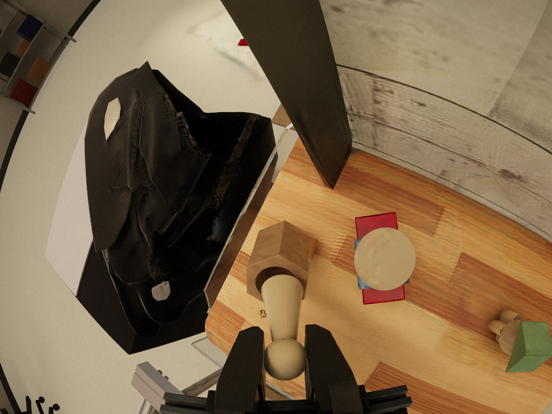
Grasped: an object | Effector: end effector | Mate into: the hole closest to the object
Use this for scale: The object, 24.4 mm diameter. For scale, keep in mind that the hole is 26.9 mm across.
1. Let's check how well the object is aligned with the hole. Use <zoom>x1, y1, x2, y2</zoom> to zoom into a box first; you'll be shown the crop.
<zoom>200, 230, 370, 400</zoom>
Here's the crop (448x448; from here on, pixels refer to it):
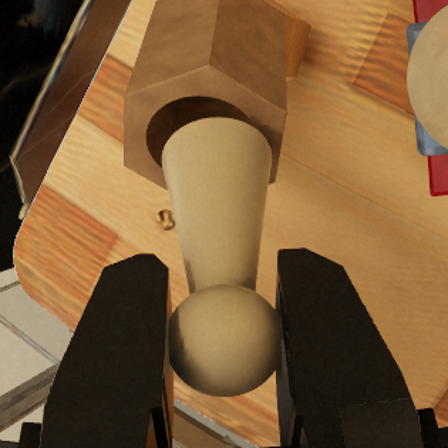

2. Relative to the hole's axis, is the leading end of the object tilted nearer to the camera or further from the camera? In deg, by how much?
1 degree nearer

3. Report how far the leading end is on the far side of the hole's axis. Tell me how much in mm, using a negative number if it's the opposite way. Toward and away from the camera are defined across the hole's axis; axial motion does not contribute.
-4.0

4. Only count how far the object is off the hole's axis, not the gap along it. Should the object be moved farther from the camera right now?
Yes

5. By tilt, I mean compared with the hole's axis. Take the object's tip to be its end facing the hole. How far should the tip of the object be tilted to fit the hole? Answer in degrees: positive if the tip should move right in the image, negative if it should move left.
+6°

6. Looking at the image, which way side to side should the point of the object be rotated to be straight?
Right

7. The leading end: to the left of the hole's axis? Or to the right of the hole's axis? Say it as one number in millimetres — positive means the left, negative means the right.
-3.9

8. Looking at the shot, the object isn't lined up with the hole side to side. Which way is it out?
Right
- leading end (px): (216, 158)
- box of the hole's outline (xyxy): [145, 96, 258, 184]
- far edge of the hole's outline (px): (196, 183)
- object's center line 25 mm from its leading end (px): (220, 240)

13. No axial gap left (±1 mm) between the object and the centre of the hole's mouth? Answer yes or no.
no
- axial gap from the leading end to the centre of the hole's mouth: 10.3 mm
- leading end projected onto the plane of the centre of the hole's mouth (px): (220, 131)
